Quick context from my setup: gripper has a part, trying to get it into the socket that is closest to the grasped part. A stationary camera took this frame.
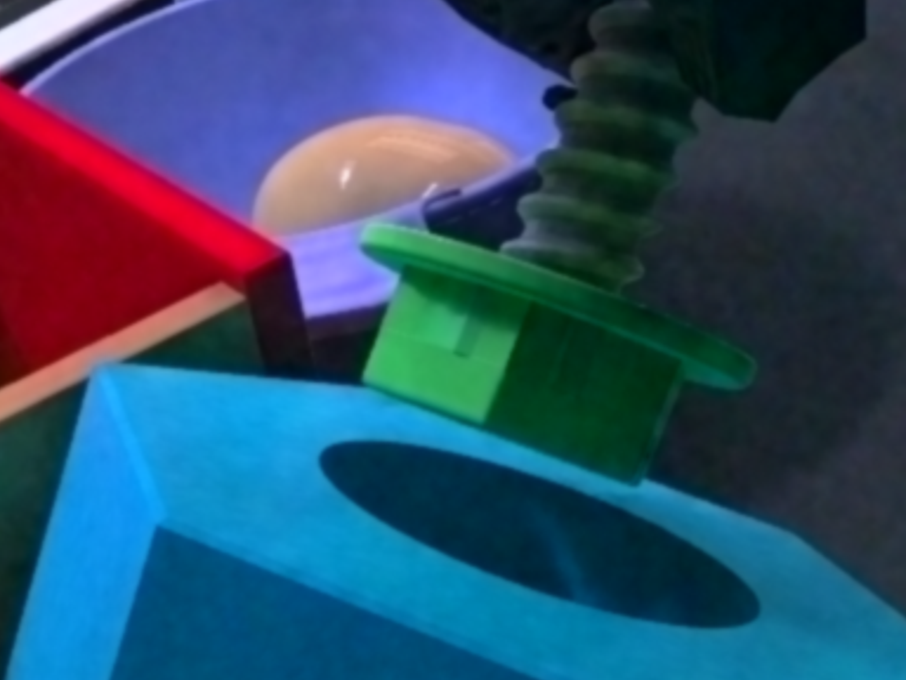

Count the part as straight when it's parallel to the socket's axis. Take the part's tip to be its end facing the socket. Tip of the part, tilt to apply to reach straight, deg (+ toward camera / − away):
-12°
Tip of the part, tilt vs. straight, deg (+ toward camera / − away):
12°
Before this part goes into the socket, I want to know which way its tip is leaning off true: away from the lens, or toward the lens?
Toward the lens
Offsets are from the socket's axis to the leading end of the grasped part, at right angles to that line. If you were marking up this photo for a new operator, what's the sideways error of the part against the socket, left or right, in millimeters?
Left, 5.2 mm
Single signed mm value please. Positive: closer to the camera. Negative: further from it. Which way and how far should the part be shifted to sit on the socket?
6.4
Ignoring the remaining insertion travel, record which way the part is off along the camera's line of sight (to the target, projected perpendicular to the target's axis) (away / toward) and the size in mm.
Away, 6.4 mm
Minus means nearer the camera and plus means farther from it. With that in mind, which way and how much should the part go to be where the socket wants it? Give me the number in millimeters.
-6.4 mm
